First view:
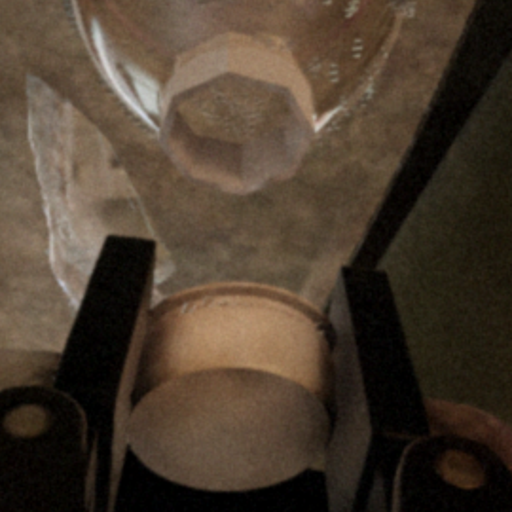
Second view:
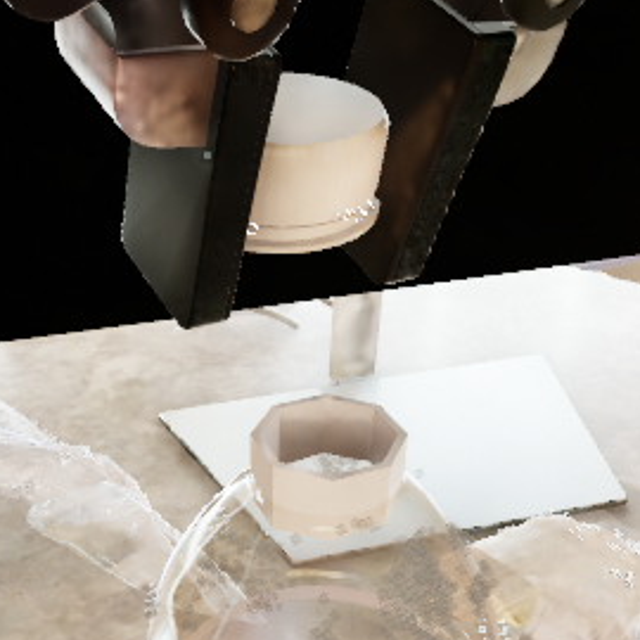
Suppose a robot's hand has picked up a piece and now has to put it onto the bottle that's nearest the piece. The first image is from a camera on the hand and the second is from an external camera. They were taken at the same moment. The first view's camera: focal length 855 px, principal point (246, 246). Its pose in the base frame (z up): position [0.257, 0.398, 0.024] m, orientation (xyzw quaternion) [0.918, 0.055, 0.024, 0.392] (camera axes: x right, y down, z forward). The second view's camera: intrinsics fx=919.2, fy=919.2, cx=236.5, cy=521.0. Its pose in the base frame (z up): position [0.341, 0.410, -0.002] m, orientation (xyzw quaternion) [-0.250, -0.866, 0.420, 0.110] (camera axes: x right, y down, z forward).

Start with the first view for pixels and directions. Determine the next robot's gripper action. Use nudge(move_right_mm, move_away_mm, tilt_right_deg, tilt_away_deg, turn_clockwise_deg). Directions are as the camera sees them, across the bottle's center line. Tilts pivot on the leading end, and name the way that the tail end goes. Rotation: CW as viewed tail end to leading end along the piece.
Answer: nudge(-0.2, -13.7, -1, 5, 0)
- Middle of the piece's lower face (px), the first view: (233, 355)
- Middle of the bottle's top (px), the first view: (235, 137)
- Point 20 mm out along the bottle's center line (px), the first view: (234, 226)
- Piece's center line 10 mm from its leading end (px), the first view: (234, 411)
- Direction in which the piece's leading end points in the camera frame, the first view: [-0.02, -0.65, 0.76]
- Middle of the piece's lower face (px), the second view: (274, 206)
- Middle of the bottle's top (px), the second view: (329, 433)
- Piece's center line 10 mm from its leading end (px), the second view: (278, 136)
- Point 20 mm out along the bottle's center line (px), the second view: (334, 317)
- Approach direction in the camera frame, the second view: [0.02, 0.78, 0.62]
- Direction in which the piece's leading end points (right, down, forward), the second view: [-0.02, 0.73, 0.69]
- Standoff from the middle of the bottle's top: 32.5 mm
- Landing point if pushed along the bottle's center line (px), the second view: (273, 399)
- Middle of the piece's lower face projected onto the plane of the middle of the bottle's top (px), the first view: (235, 200)
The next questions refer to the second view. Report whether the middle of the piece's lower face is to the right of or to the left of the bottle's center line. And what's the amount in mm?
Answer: Left, 9.2 mm
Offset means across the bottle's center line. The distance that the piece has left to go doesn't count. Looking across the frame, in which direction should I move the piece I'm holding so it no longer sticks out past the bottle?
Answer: To the right.
